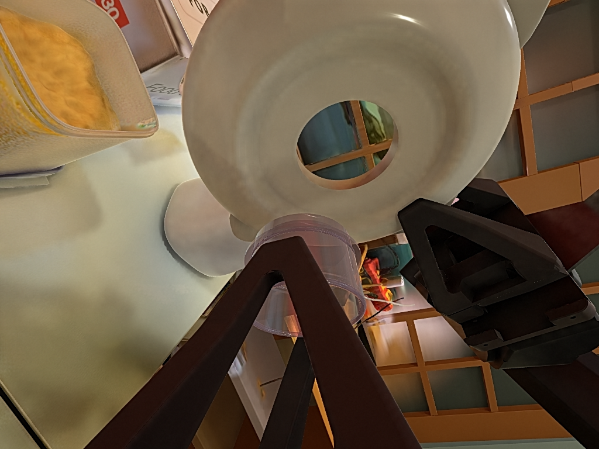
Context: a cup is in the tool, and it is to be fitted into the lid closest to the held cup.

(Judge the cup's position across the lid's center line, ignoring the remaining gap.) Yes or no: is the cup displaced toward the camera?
No

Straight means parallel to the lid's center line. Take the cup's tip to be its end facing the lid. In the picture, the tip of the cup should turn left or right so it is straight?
left

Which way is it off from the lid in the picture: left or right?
Left

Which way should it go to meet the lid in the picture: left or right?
Right

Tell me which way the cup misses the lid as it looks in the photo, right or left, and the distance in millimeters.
Left, 25.4 millimeters
